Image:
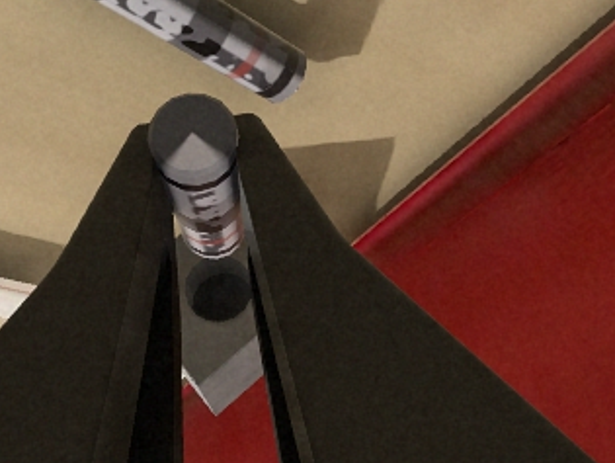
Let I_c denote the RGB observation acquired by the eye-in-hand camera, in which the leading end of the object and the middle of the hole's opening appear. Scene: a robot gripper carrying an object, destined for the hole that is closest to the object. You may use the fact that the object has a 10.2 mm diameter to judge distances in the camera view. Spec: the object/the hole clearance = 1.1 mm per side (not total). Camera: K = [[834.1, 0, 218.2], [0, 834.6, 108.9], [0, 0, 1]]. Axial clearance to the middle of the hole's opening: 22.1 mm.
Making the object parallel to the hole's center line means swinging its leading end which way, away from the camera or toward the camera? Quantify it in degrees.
toward, 7 degrees

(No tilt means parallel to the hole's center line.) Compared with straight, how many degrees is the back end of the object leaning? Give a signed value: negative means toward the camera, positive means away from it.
-7°

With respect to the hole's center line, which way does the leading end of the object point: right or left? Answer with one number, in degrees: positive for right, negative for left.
-1

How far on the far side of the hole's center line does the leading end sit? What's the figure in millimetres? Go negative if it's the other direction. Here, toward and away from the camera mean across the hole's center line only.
2

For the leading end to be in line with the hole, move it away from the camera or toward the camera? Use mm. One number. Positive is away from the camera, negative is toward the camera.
-2

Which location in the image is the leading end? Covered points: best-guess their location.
(214, 229)

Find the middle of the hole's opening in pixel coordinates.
(218, 287)

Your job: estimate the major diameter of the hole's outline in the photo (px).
69 px

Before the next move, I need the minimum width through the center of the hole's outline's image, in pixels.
66 px

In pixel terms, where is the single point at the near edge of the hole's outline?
(228, 320)

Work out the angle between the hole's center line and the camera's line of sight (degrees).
18 degrees

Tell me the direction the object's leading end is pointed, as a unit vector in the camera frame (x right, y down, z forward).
[0.05, 0.38, 0.92]

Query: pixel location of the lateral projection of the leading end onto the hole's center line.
(204, 246)

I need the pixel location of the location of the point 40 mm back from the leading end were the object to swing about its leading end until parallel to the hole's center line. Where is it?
(179, 109)
